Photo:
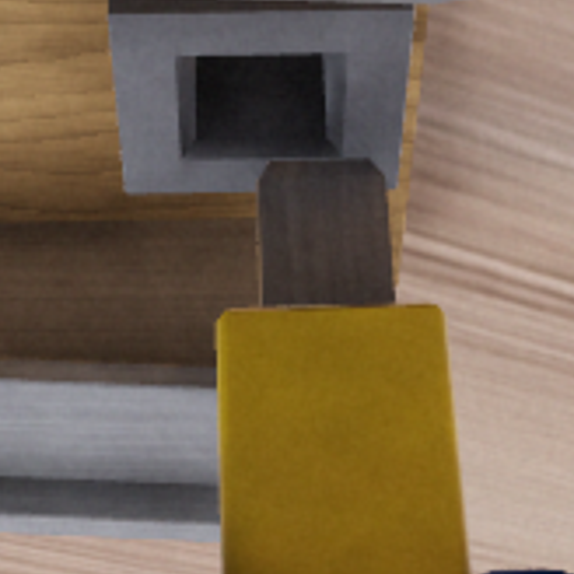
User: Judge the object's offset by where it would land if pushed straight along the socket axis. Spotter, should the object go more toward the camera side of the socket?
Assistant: Yes
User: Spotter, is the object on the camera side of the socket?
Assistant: No
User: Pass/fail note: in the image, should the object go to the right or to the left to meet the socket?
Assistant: To the left
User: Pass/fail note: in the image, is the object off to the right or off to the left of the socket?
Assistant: Off to the right
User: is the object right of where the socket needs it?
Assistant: yes
